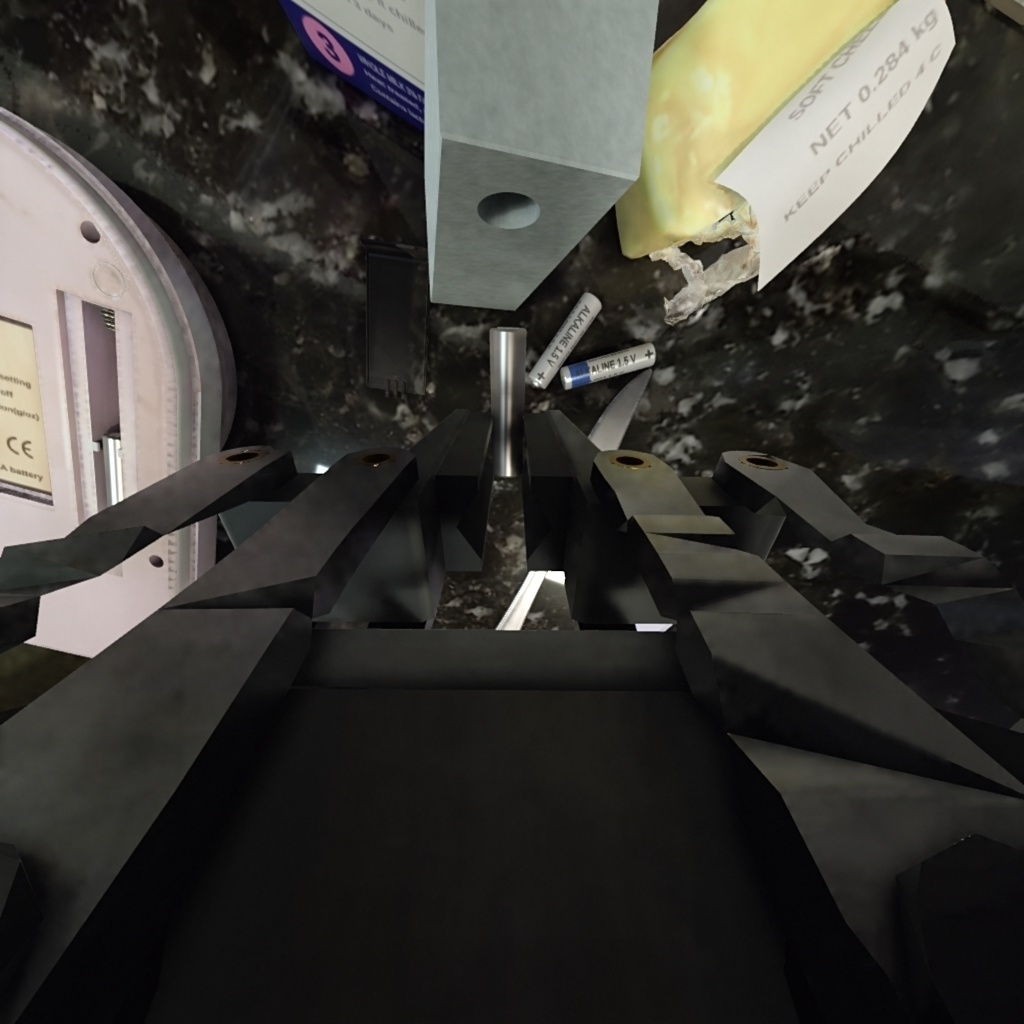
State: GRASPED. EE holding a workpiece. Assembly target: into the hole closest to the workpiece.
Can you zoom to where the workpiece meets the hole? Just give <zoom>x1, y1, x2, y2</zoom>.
<zoom>340, 140, 700, 500</zoom>
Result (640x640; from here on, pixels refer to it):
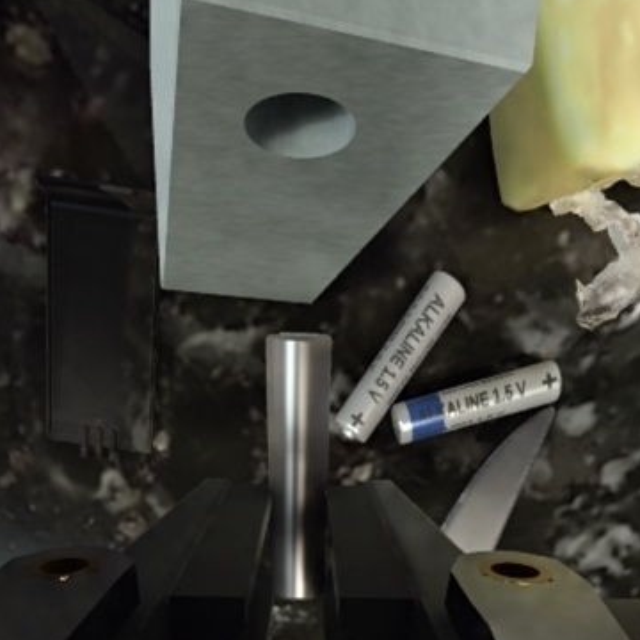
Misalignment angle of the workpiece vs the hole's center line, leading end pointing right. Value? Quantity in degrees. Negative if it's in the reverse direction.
-1
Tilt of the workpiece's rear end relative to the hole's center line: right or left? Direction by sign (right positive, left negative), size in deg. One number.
1
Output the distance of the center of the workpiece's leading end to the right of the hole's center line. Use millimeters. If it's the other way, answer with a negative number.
0
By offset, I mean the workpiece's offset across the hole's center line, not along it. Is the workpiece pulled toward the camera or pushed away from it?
pushed
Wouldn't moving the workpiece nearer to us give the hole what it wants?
Yes
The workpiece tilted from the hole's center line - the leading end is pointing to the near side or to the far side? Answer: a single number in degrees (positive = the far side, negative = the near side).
-12
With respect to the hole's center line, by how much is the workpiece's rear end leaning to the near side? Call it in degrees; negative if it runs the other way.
-12
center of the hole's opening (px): (300, 128)
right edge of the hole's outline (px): (355, 130)
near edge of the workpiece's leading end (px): (299, 333)
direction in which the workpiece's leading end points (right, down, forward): [0.01, -0.86, -0.50]
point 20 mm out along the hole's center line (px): (297, 299)
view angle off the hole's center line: 65°
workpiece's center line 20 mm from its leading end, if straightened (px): (296, 468)
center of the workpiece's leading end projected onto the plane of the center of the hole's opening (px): (301, 155)
